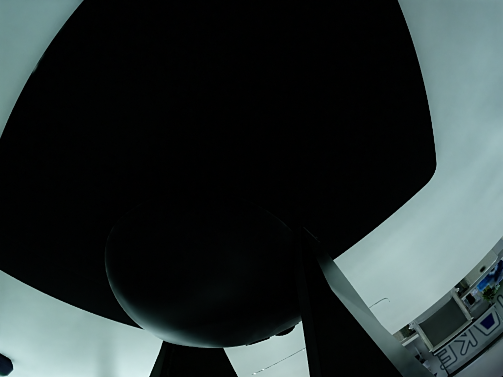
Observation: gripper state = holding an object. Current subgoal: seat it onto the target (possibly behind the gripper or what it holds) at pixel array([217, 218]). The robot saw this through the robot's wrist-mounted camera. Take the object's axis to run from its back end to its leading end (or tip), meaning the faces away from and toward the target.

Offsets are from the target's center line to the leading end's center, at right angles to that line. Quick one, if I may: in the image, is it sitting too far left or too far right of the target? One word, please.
right
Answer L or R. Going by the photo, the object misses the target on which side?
R
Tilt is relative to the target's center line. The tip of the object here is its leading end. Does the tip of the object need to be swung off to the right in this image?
No.
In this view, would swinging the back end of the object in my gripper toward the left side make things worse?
Yes
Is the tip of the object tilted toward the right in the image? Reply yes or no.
yes
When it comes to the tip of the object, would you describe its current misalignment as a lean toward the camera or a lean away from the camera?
Toward
